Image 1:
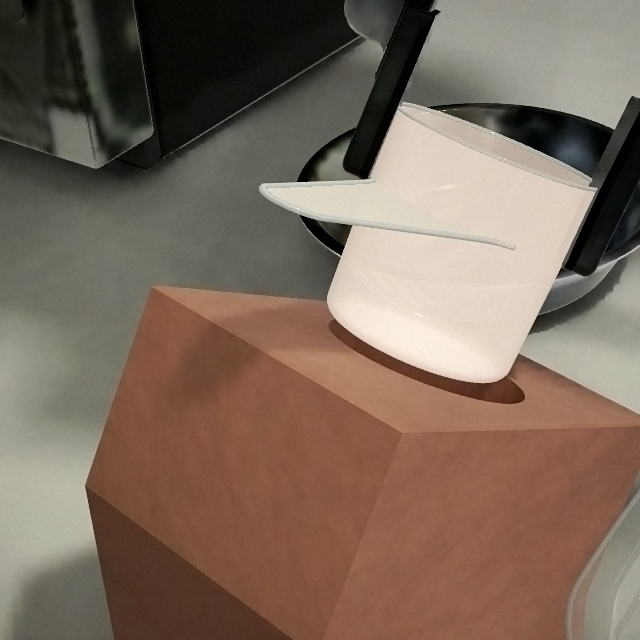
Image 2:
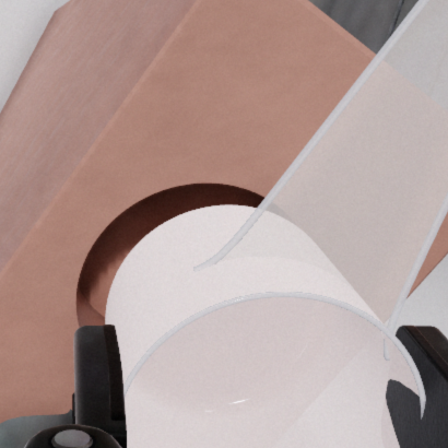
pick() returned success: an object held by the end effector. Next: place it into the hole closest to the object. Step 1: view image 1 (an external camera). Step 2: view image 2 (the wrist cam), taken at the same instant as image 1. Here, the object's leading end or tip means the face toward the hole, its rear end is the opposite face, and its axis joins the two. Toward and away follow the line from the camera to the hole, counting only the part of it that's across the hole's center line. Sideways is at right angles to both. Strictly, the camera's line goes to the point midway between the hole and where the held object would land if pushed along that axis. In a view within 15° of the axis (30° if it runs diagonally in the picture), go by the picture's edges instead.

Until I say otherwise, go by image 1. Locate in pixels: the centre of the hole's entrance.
x=426, y=359
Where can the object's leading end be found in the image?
x=413, y=342
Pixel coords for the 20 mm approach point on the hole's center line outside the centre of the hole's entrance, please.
x=458, y=276
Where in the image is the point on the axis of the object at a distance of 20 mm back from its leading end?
x=448, y=262
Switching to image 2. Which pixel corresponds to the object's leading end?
x=218, y=310
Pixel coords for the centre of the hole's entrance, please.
x=196, y=298
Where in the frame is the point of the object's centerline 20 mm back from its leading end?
x=236, y=356
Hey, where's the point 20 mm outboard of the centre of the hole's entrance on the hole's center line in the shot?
x=216, y=347
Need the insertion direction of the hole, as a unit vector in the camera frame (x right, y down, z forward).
[-0.08, -0.47, 0.88]
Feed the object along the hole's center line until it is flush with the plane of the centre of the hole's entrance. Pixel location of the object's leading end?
x=216, y=305
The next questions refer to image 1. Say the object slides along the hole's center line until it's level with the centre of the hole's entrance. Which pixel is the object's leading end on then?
x=410, y=351
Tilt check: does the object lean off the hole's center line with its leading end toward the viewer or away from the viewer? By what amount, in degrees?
2° away
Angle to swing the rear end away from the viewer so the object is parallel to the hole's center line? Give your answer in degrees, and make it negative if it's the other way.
2
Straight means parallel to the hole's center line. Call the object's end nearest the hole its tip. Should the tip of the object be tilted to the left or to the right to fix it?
The tip should be tilted to the right.
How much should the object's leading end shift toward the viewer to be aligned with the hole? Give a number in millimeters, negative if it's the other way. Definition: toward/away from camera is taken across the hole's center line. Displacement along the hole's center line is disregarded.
1.3
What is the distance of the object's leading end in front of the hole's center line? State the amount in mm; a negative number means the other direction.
-1.3
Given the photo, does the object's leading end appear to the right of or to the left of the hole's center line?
left
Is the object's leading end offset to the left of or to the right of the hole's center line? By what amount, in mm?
4.0 mm left
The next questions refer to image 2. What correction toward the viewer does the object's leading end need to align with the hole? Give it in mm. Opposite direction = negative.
3.0
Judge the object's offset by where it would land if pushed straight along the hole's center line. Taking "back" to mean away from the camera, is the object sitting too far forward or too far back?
too far back
